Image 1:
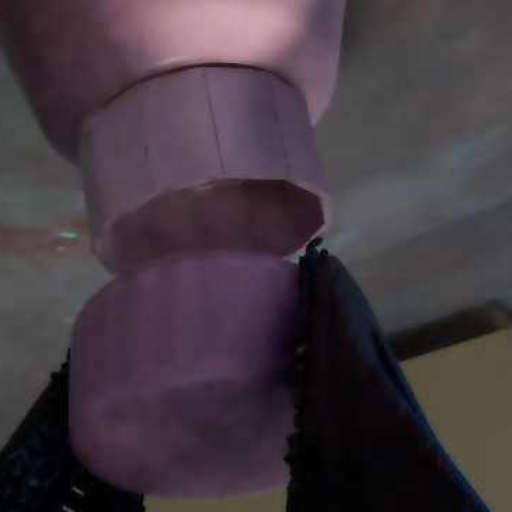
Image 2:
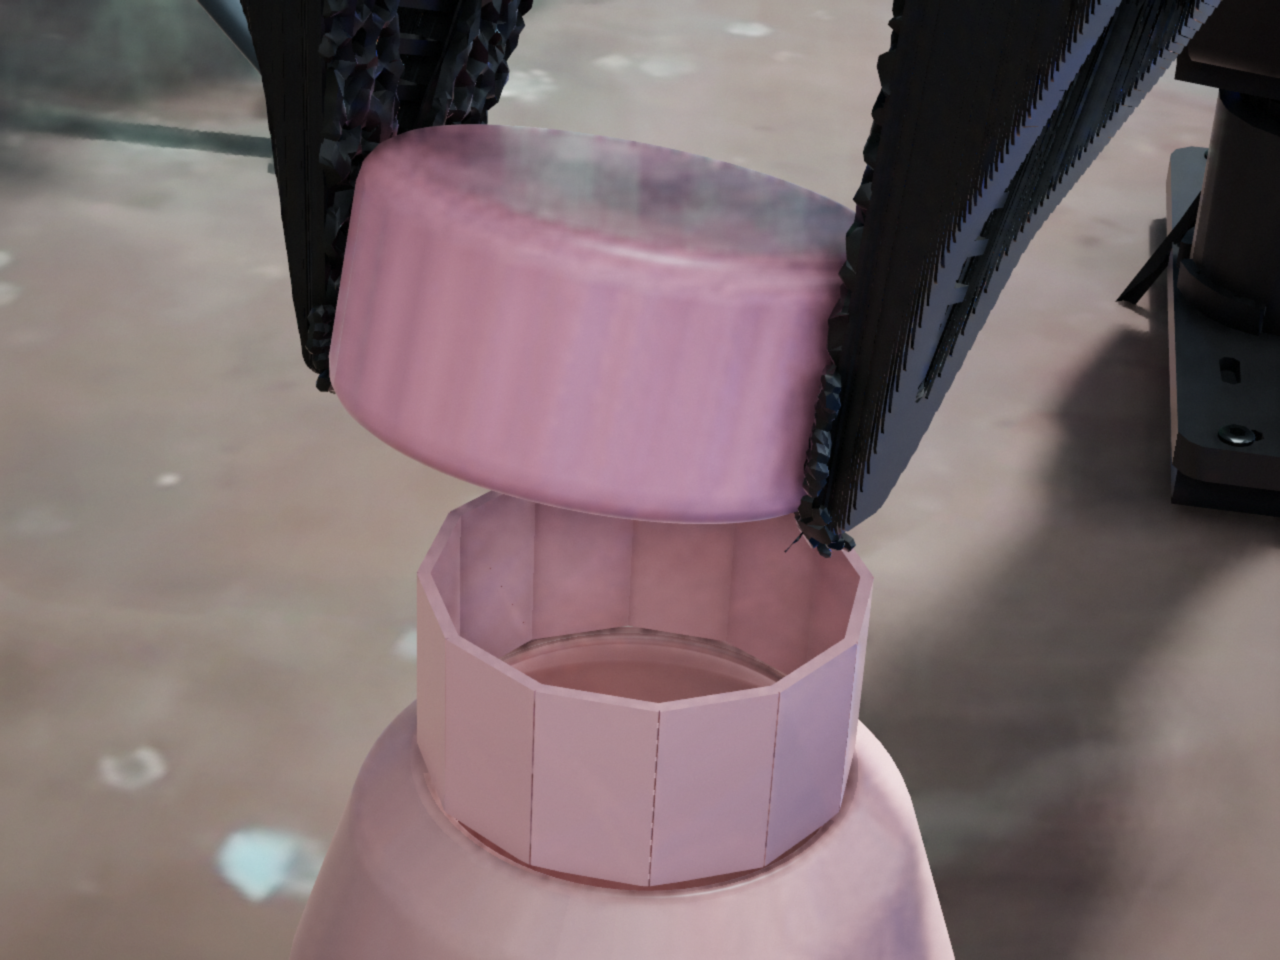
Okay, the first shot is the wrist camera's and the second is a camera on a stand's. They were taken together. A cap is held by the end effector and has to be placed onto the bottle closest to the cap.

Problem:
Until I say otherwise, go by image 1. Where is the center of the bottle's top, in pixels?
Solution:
x=213, y=237

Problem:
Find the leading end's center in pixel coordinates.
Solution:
x=208, y=329

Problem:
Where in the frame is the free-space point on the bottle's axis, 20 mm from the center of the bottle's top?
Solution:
x=231, y=331

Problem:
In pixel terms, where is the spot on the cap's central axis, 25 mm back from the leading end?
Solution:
x=219, y=445

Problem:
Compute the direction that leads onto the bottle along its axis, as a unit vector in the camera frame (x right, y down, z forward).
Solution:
[-0.17, -0.93, 0.31]

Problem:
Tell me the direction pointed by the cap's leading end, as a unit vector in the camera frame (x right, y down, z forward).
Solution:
[-0.07, -0.84, 0.54]

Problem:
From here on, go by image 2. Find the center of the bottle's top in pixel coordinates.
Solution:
x=646, y=574

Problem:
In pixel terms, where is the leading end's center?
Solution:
x=588, y=433

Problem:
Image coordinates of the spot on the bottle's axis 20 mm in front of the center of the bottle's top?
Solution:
x=655, y=408

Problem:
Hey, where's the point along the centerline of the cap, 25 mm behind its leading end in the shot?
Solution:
x=634, y=195

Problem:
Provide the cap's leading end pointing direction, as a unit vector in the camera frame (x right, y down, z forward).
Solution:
[-0.19, 0.93, 0.31]

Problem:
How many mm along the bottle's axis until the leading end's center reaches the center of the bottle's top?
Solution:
16.9 mm

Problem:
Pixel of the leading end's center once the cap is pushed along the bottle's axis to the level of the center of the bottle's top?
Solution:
x=583, y=573

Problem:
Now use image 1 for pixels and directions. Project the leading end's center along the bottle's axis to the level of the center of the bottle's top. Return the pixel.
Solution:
x=194, y=251

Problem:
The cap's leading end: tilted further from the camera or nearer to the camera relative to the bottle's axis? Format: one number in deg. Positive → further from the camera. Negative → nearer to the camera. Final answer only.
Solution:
14.4

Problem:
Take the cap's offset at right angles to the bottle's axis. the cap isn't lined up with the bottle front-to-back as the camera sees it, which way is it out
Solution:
back, away from the camera

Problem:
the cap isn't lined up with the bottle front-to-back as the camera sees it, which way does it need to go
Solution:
forward, toward the camera

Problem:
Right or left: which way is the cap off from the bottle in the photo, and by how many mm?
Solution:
Left, 4.2 mm

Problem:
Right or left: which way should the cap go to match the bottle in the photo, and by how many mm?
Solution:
Right, 4.2 mm

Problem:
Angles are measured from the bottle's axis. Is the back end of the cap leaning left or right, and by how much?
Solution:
Left, 4.0°

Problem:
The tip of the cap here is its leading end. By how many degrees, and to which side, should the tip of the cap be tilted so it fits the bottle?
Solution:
4.0° to the left

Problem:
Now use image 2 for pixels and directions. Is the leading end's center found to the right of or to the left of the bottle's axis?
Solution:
left
